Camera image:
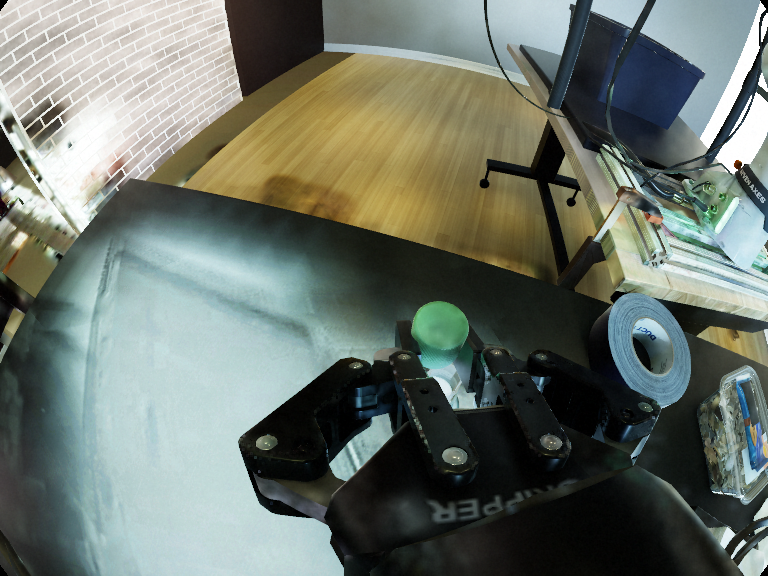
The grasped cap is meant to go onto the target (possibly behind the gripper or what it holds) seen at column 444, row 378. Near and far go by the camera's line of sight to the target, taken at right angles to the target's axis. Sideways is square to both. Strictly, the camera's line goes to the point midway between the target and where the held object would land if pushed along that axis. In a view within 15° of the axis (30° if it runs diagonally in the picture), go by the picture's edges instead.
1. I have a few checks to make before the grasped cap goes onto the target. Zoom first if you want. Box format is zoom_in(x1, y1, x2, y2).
zoom_in(360, 310, 490, 440)
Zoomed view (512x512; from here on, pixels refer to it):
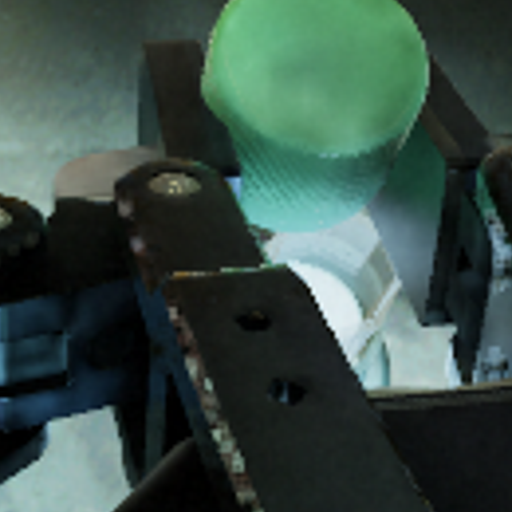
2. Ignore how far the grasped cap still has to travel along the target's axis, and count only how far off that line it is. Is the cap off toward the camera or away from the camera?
away from the camera
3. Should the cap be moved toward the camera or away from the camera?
toward the camera
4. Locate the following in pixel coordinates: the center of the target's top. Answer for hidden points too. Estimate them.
(331, 271)
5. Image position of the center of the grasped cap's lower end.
(290, 143)
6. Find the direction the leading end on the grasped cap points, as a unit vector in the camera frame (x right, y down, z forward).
[-0.03, 0.58, 0.81]
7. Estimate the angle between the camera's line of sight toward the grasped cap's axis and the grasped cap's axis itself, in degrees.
27
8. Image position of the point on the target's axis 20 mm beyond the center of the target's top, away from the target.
(361, 223)
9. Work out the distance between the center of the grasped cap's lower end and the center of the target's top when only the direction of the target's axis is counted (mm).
21.7
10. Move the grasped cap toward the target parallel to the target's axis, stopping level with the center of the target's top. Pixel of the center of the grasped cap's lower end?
(266, 202)
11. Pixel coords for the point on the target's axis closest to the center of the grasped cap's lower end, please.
(364, 218)
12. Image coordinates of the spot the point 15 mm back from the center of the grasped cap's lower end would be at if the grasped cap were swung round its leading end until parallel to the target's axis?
(310, 92)
